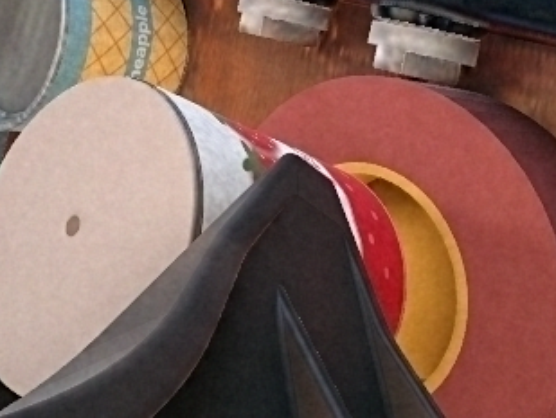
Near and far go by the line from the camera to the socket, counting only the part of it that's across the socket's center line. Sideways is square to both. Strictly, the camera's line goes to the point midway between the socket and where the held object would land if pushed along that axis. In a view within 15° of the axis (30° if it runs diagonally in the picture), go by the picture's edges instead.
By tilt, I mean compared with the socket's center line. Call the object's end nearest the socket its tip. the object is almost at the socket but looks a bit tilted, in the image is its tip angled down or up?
its tip is angled down.
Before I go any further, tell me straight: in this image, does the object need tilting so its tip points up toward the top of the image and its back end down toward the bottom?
Yes
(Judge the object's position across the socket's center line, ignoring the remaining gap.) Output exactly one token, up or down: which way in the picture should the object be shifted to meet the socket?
down
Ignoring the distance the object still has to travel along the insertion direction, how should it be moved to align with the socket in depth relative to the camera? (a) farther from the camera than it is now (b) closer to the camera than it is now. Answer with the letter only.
a
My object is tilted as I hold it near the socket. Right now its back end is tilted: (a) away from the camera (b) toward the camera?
b
